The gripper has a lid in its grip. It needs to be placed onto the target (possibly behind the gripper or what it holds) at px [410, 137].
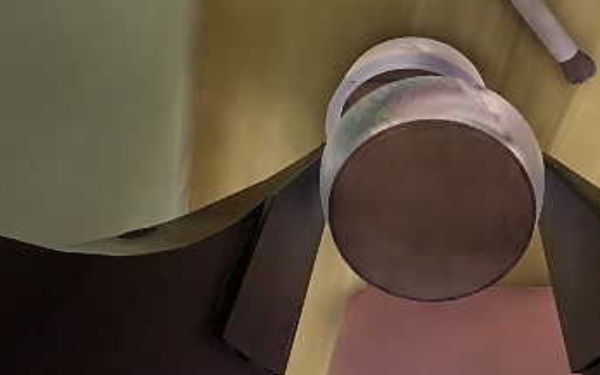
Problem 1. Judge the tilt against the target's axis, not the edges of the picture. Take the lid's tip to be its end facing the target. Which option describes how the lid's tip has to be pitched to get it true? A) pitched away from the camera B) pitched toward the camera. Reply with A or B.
B
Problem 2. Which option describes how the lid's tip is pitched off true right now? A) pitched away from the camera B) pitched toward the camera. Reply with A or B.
A
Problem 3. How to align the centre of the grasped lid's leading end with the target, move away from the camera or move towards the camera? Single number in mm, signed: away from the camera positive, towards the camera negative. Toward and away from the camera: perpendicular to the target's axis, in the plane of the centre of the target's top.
+5.9
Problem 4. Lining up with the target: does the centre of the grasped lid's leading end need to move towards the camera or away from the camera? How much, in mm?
5.9 mm away
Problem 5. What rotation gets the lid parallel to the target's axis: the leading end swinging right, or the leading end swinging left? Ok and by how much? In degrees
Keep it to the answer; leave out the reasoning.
0°
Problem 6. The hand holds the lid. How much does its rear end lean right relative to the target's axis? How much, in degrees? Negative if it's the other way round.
0
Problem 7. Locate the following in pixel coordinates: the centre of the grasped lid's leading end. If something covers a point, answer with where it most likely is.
[431, 183]
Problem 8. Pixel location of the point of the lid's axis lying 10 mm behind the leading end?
[431, 201]
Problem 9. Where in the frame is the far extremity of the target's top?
[407, 200]
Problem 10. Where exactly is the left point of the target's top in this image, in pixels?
[331, 132]
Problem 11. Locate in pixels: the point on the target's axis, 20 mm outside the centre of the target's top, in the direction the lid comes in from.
[407, 165]
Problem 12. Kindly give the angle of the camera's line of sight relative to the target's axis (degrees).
32
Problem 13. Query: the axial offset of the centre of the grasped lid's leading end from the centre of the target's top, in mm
37.3
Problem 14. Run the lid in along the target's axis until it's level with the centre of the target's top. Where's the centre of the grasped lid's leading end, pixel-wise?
[432, 127]
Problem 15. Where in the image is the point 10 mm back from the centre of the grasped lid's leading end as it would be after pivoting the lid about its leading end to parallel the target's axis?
[431, 204]
